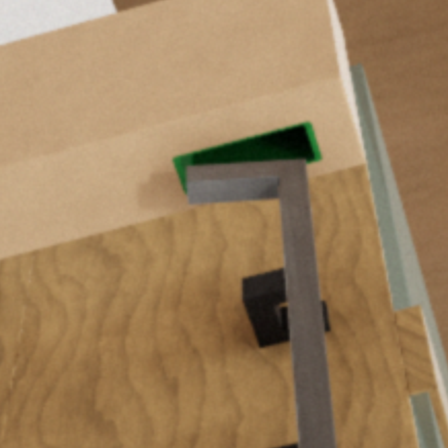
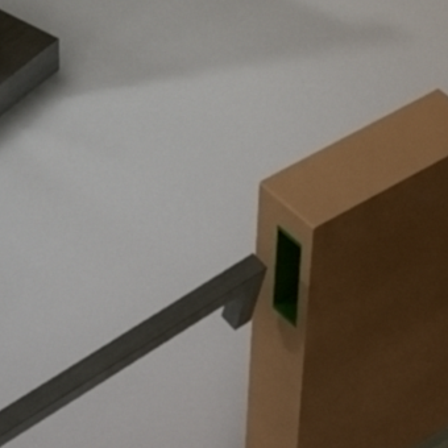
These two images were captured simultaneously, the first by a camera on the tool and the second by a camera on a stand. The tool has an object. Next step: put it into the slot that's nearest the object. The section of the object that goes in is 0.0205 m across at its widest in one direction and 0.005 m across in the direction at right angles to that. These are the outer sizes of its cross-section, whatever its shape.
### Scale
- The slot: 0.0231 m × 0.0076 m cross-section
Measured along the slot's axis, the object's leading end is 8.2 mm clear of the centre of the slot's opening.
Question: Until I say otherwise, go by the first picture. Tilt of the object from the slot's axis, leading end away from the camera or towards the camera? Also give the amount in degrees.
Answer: Towards, 3°
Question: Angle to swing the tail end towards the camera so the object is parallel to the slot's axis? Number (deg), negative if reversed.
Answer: 3
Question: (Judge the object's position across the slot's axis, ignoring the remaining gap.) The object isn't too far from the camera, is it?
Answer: No, it isn't.
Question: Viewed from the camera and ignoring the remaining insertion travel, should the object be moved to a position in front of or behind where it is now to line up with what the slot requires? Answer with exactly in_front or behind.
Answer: behind
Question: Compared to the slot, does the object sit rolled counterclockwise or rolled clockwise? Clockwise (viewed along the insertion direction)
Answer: Clockwise
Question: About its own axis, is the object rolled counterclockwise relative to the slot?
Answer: No
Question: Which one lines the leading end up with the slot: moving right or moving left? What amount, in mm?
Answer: 0 mm
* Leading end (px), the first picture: (246, 173)
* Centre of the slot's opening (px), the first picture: (247, 158)
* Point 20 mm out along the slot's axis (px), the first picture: (250, 220)
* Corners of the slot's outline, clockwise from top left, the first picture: (178, 157), (304, 124), (315, 159), (191, 192)
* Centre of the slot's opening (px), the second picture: (286, 276)
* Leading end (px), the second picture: (252, 286)
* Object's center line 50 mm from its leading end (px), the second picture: (76, 398)
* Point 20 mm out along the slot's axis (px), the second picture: (215, 315)
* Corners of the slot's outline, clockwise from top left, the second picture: (278, 228), (300, 248), (295, 323), (273, 304)
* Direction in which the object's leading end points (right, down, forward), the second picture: [0.75, -0.45, 0.49]
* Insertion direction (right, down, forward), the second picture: [0.79, -0.40, 0.46]
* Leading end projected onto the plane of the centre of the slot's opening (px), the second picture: (281, 271)
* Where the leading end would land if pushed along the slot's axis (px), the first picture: (245, 149)
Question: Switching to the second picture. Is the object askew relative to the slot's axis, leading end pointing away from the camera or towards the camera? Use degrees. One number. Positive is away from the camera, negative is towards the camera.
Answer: 1
